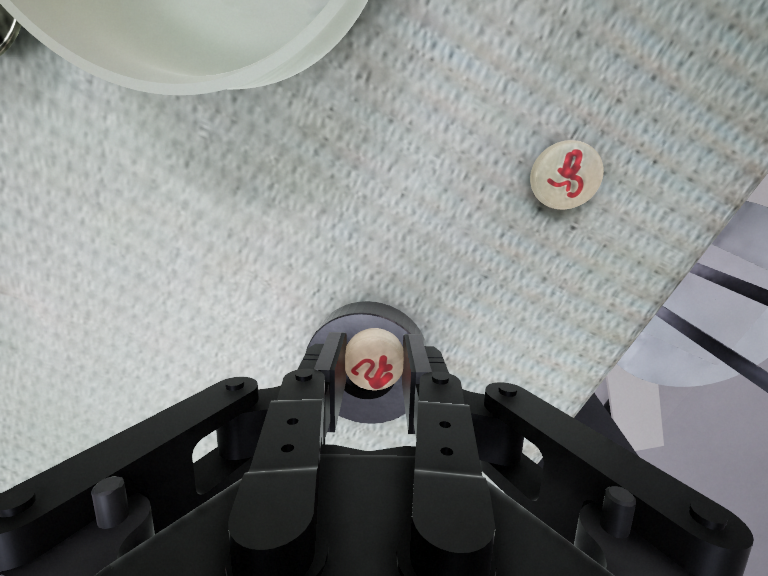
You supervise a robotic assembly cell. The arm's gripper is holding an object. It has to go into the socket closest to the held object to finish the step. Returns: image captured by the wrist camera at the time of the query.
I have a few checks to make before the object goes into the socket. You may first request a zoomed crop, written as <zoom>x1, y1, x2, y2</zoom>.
<zoom>270, 270, 460, 460</zoom>
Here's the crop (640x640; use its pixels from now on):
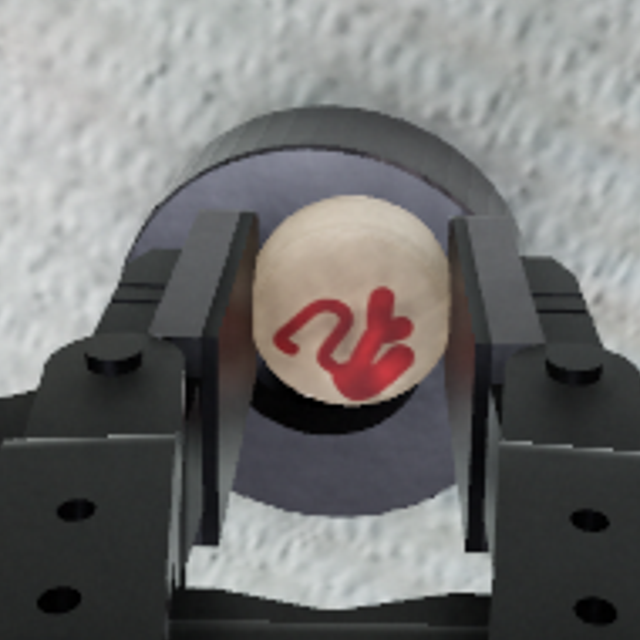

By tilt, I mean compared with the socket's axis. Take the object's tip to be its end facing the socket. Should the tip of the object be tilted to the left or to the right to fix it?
The tip should be tilted to the right.

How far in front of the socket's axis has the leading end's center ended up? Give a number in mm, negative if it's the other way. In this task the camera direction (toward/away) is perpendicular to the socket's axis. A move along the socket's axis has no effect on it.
15

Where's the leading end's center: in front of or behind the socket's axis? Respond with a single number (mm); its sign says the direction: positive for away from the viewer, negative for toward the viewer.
-15
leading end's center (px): (353, 278)
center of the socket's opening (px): (319, 342)
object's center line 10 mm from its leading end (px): (350, 319)
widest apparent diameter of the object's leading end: 191 px
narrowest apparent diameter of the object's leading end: 169 px
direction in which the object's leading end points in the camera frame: [0.00, -0.33, 0.94]
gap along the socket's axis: 7 mm
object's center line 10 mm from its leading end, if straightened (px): (341, 318)
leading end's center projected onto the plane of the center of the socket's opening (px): (361, 251)
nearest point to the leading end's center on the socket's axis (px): (310, 372)
